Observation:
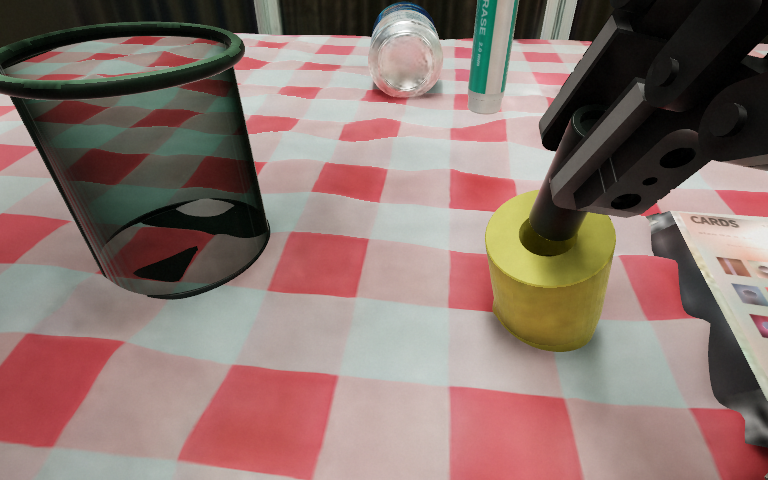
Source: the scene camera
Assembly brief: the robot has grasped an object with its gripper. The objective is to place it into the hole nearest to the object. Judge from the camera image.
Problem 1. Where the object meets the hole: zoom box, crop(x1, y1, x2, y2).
crop(470, 150, 620, 300)
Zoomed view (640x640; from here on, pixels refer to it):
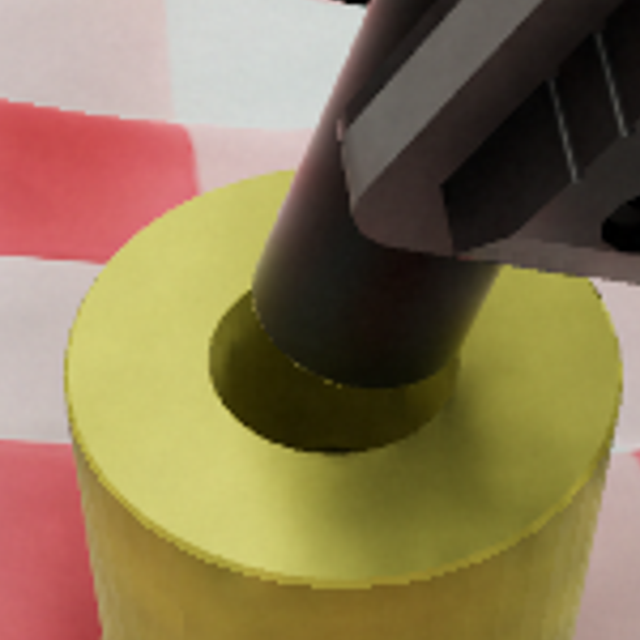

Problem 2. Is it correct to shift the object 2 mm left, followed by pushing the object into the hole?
No. Tilt the object's tail end 13 deg left and 4 deg away from the camera, pivoting on its leading end. Then make that move, and guide it straight in.
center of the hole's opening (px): (331, 357)
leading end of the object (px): (358, 302)
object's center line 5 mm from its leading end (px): (376, 264)
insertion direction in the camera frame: [0.26, 0.60, 0.76]
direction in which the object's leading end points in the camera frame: [0.05, 0.52, 0.85]
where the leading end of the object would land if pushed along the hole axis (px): (357, 358)
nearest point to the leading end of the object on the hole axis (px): (331, 300)
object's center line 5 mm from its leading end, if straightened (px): (359, 260)
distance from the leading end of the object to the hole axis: 2 mm
